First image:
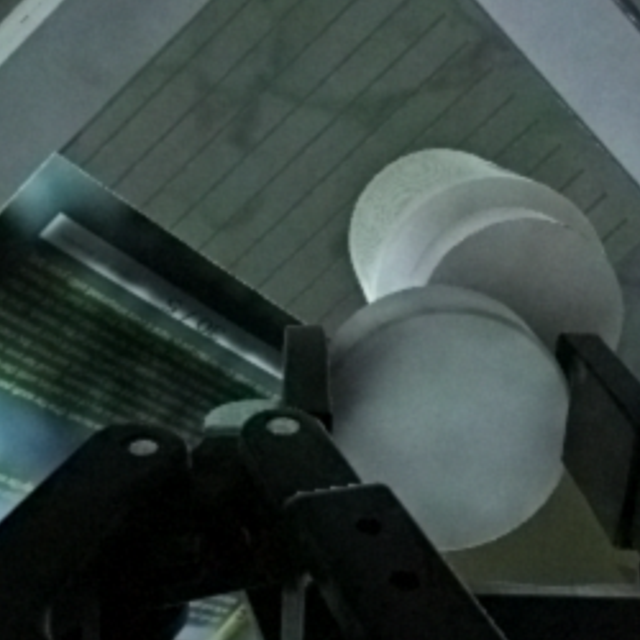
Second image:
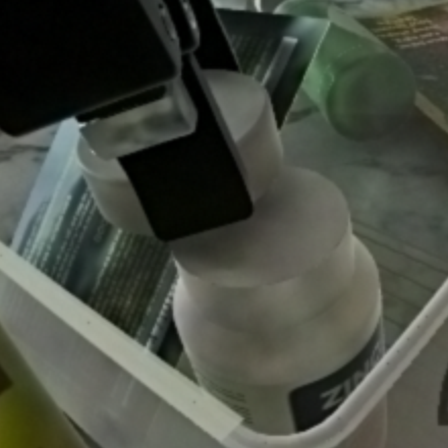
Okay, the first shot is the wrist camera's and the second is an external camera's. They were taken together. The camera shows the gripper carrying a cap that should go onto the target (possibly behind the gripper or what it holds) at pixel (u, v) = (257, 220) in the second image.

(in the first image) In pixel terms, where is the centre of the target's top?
(520, 320)
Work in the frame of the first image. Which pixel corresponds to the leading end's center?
(430, 401)
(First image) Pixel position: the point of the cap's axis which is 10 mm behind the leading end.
(439, 421)
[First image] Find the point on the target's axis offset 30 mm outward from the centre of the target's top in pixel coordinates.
(572, 371)
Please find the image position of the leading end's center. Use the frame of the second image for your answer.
(187, 171)
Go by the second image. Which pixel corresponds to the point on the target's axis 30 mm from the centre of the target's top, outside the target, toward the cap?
(226, 105)
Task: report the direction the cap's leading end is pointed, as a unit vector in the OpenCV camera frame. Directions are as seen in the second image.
[0.33, 0.70, 0.64]
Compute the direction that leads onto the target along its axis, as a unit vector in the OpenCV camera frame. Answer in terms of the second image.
[0.31, 0.69, 0.65]
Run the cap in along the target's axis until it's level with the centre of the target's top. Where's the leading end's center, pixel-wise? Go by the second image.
(192, 184)
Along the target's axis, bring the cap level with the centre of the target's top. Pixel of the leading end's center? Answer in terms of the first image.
(426, 393)
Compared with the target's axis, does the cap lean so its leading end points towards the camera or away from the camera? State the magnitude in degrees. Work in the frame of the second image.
1° towards
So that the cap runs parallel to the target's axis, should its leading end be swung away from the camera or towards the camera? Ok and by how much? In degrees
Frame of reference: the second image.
1° away
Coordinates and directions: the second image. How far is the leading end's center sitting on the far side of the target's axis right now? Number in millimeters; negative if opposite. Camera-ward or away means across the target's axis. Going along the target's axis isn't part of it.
20.0
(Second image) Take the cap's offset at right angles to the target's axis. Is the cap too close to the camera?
No.
